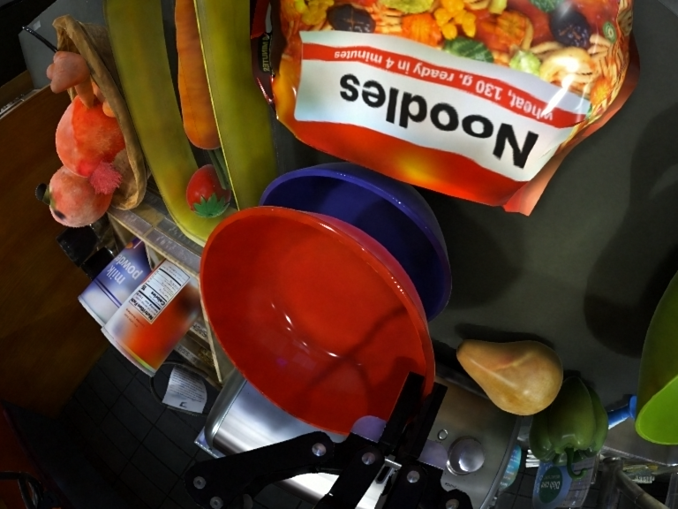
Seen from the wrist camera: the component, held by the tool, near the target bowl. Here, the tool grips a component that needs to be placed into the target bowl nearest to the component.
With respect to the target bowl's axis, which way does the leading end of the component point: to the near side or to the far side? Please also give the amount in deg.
Far side, 20°
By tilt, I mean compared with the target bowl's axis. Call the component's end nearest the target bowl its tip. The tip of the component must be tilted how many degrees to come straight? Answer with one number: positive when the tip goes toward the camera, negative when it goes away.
+20°
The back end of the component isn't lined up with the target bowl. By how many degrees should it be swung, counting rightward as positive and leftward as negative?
+9°
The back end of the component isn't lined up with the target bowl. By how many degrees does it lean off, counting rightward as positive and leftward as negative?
-9°
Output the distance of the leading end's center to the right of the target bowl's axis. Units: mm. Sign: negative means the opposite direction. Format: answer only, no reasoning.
8
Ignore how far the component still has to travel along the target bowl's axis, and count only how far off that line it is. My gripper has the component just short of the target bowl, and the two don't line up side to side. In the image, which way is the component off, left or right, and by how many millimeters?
Right, 8 mm
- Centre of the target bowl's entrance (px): (343, 266)
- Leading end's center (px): (336, 300)
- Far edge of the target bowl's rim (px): (320, 304)
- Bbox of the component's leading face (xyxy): [278, 229, 408, 357]
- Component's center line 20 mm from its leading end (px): (320, 317)
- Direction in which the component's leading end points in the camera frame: [0.46, -0.37, 0.80]
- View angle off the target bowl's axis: 56°
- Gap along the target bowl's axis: 23 mm
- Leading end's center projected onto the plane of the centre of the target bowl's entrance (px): (353, 273)
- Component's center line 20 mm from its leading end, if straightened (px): (320, 325)
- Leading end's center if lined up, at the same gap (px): (326, 292)
